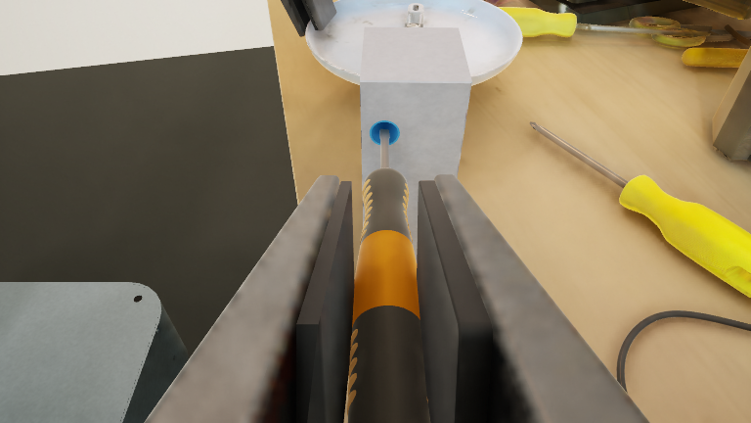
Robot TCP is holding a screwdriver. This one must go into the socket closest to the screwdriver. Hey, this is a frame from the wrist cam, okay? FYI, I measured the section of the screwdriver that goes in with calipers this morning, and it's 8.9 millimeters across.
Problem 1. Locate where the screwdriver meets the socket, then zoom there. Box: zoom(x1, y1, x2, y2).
zoom(330, 80, 430, 180)
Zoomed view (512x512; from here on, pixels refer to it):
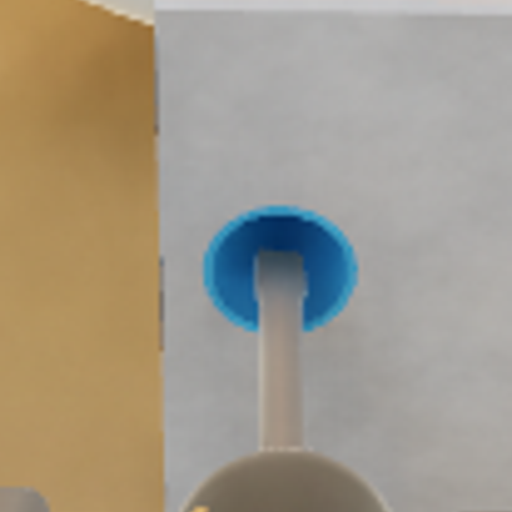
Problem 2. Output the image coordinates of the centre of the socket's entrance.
(279, 272)
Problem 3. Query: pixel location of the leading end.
(280, 255)
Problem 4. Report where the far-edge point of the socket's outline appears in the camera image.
(279, 328)
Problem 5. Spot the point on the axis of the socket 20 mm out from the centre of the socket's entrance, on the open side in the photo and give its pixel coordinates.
(278, 449)
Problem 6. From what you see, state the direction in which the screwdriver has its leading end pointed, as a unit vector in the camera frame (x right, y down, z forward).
[0.01, -0.53, 0.85]
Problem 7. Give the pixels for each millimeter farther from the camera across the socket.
11.8
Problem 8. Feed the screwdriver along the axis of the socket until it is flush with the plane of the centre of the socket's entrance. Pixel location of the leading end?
(280, 249)
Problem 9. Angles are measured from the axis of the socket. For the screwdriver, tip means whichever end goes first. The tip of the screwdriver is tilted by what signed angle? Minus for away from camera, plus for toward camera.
-11°
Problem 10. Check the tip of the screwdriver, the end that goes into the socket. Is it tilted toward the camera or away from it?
Away from it
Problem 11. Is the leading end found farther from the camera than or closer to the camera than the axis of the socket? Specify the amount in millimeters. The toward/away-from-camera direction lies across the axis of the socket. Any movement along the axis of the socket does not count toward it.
closer, 2 mm
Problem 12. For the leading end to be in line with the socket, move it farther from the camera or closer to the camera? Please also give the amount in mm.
farther, 2 mm
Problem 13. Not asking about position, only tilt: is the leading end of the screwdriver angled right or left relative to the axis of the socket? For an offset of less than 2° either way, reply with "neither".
neither
